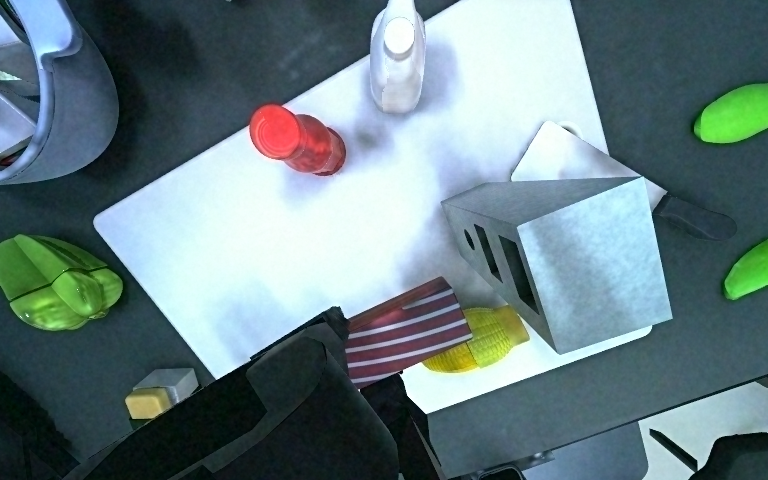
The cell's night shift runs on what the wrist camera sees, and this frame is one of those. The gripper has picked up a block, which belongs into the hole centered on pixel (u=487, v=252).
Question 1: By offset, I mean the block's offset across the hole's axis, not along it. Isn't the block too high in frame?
No
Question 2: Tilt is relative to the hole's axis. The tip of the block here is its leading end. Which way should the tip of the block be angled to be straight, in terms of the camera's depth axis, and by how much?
Toward the camera, 3°
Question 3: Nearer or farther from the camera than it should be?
nearer
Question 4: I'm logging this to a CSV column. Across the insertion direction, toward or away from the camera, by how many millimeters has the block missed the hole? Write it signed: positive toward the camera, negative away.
6.3
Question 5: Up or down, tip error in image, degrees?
Up 4°
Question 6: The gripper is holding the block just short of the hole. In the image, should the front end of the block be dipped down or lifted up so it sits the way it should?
down
